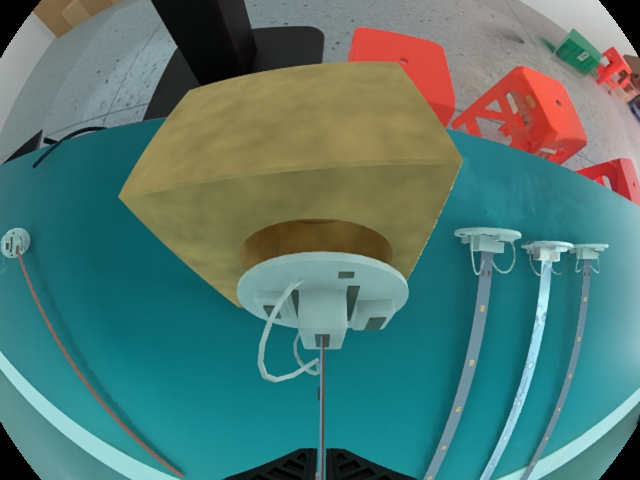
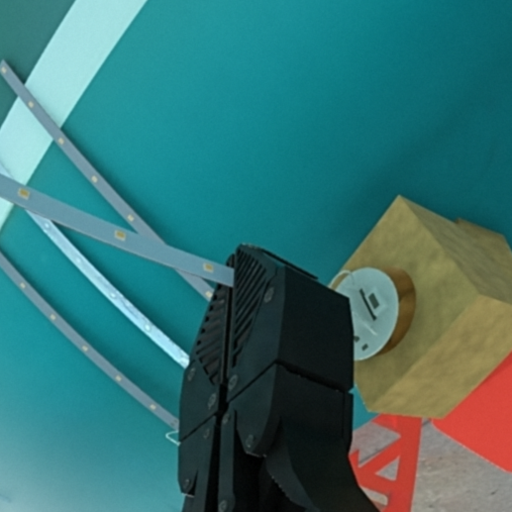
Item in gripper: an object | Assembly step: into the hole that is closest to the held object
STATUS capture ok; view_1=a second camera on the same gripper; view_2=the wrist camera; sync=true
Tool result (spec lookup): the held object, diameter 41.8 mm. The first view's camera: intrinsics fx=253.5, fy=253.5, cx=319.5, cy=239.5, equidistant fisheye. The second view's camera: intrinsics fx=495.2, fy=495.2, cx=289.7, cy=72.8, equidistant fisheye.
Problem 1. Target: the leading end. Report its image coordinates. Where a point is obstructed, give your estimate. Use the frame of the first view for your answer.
(322, 297)
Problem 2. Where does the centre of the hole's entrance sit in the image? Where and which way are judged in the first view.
(316, 264)
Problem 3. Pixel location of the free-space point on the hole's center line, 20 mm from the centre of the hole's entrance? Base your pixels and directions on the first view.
(316, 334)
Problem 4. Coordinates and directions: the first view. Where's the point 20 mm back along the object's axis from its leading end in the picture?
(322, 378)
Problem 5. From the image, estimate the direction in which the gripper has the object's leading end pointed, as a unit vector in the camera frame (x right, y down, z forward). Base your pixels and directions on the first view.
[0.01, -0.80, 0.60]
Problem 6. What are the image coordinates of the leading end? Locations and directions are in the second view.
(362, 314)
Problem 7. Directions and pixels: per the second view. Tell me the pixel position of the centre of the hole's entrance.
(380, 310)
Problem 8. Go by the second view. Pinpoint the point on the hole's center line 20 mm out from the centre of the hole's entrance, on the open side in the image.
(347, 300)
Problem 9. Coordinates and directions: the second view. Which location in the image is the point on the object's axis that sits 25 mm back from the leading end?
(319, 303)
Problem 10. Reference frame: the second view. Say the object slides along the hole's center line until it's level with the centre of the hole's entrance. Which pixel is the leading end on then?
(380, 319)
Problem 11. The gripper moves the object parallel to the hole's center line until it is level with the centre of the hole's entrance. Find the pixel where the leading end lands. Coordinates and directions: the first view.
(321, 257)
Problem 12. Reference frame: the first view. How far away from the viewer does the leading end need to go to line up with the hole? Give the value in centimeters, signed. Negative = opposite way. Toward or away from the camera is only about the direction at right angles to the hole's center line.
0.42
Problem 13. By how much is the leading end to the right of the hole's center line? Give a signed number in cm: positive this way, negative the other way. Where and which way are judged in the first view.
0.16
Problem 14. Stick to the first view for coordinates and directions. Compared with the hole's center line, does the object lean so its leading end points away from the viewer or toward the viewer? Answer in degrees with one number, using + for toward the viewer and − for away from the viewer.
-5
